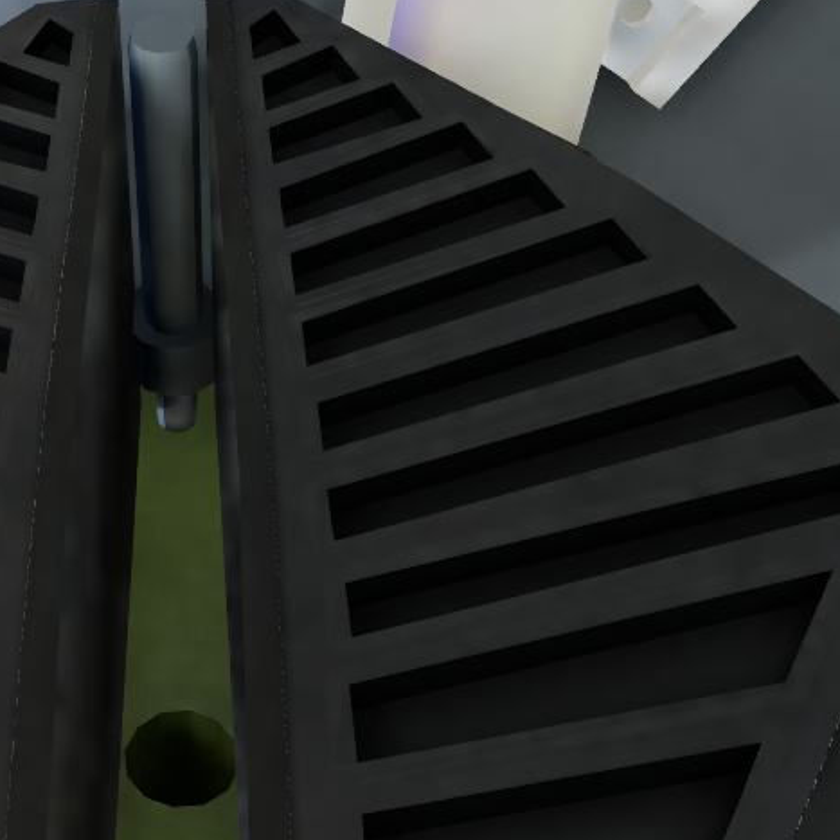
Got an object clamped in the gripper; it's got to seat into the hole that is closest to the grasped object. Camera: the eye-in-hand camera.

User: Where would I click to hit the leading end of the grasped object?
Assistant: (177, 415)
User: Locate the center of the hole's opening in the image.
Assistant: (181, 757)
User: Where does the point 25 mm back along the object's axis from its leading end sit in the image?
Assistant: (167, 84)
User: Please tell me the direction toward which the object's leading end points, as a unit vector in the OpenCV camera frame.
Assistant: [0.06, 0.72, 0.69]
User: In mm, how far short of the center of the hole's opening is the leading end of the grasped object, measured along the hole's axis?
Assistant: 23.8 mm
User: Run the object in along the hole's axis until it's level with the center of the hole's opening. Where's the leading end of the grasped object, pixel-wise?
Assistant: (177, 683)
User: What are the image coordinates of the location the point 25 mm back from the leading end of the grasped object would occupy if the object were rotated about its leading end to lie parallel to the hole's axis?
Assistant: (177, 43)
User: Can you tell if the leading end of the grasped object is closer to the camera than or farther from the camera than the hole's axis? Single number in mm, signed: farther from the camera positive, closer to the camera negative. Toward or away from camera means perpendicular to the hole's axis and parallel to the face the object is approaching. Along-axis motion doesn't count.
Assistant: 6.5
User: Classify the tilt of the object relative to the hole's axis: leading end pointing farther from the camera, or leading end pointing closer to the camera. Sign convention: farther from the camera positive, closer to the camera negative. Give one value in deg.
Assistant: 9
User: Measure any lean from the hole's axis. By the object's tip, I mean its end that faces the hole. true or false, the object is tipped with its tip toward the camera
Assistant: false
